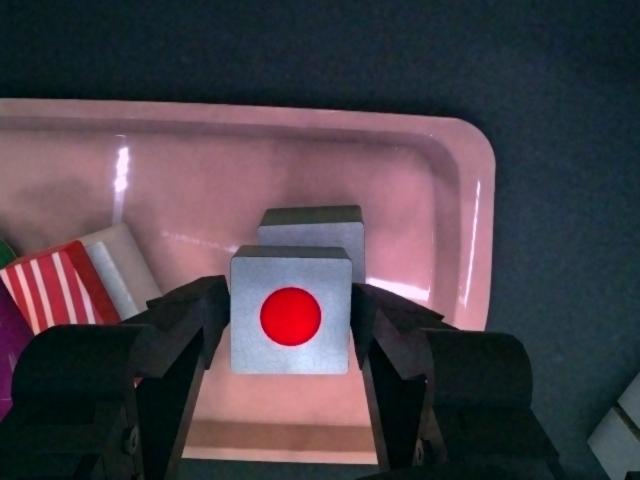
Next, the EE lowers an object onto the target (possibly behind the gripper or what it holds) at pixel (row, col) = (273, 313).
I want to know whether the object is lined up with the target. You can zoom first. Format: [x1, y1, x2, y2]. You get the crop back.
[190, 190, 440, 440]
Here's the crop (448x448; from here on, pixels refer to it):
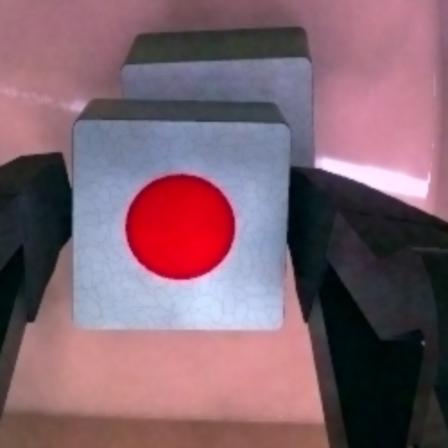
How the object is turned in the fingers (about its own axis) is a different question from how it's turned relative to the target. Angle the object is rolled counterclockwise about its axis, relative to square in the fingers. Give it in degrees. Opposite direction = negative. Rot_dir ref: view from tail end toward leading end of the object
0.5
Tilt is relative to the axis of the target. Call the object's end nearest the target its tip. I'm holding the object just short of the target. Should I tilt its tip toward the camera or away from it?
Toward the camera.
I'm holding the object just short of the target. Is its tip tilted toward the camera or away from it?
Away from the camera.
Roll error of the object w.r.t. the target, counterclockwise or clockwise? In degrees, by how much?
clockwise, 4.8°
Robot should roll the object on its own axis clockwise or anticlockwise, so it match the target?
anticlockwise
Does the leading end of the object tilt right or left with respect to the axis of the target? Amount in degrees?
left, 2.8°
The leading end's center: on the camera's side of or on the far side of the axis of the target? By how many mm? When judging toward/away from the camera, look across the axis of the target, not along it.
far side, 8 mm
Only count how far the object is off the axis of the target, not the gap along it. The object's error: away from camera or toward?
Away from the camera.
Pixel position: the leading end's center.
(181, 193)
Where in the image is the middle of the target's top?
(220, 150)
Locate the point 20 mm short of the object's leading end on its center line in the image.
(180, 225)
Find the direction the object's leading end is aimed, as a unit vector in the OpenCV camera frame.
[-0.05, -0.15, 0.99]
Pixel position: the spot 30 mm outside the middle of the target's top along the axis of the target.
(212, 225)
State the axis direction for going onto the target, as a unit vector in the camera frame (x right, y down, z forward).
[0.03, -0.35, 0.94]
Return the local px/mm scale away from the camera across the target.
4.7
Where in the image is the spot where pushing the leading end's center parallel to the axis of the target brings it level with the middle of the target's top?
(183, 182)
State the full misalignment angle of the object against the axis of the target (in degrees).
12.2°
